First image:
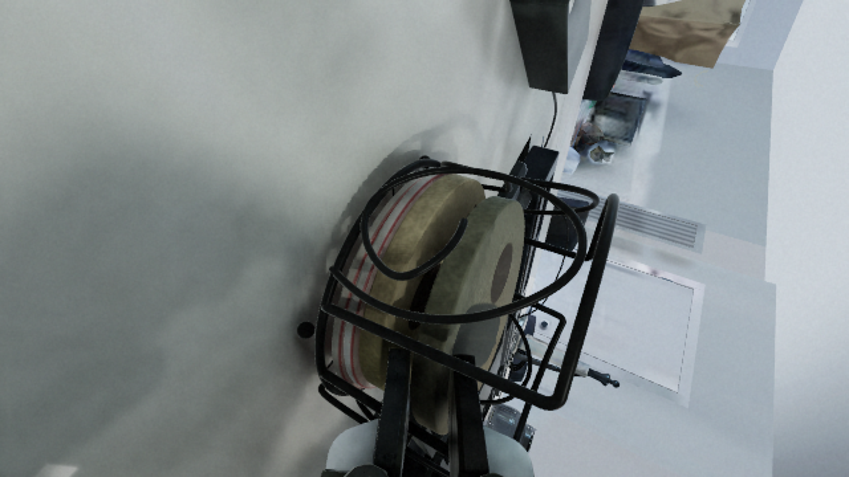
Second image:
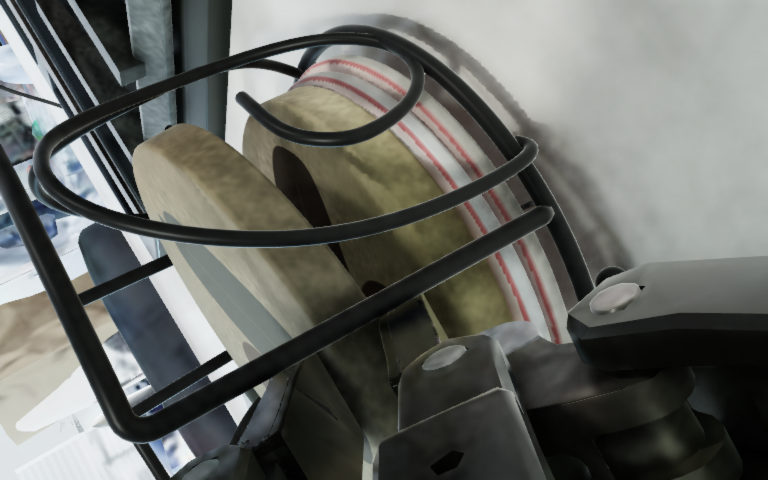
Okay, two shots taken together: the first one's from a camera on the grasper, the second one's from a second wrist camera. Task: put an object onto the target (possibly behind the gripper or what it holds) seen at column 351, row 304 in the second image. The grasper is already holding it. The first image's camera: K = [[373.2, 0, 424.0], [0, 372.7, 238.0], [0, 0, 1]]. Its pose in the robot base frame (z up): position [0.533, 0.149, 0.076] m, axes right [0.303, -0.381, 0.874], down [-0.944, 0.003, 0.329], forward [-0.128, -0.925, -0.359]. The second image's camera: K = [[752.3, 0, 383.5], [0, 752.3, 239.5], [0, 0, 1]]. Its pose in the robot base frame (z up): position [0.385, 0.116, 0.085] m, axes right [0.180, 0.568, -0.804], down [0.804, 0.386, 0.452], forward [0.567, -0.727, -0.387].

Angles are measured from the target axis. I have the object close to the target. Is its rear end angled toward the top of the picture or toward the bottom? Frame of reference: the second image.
Bottom
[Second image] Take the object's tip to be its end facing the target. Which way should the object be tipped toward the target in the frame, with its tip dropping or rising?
dropping
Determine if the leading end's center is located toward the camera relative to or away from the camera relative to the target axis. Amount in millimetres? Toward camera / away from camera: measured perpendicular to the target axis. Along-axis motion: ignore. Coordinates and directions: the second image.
3 mm toward
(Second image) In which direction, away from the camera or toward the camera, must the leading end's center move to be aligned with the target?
Away
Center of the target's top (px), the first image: [442, 287]
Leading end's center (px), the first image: [467, 308]
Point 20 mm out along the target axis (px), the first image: [484, 304]
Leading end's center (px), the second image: [299, 323]
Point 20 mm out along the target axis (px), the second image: [277, 348]
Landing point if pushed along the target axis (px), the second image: [350, 293]
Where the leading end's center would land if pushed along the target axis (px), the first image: [439, 295]
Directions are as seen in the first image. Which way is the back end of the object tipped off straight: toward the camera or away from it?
The back end is tipped toward the camera.
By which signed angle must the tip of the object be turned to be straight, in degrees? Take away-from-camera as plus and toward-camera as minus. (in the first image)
-4°
